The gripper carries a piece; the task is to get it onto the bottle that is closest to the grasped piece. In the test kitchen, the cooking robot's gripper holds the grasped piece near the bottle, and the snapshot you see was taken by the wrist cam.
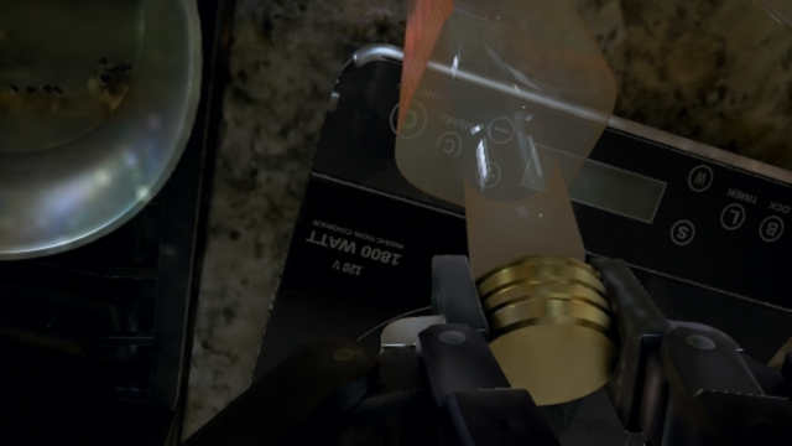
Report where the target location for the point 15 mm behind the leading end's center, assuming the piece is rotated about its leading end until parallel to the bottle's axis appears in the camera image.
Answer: (543, 350)
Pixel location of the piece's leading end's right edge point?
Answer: (607, 290)
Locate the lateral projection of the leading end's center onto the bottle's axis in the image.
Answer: (529, 275)
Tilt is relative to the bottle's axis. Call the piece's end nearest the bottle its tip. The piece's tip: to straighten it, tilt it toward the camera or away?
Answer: Away, by 12°.
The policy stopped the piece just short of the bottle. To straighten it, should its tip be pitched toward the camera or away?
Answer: Its tip should be pitched away from the camera.
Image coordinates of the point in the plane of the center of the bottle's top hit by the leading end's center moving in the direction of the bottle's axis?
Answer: (531, 286)
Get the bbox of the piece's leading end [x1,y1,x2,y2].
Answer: [462, 253, 607, 343]
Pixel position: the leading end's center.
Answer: (534, 301)
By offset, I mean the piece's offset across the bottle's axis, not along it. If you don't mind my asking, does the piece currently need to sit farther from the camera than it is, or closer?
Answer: closer
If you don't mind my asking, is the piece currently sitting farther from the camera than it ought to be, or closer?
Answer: farther
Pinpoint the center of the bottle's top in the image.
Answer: (526, 260)
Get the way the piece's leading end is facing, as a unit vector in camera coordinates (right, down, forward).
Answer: [0.00, -0.71, 0.70]
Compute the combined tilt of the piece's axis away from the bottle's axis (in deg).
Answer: 12 deg
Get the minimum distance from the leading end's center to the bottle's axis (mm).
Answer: 7.2 mm
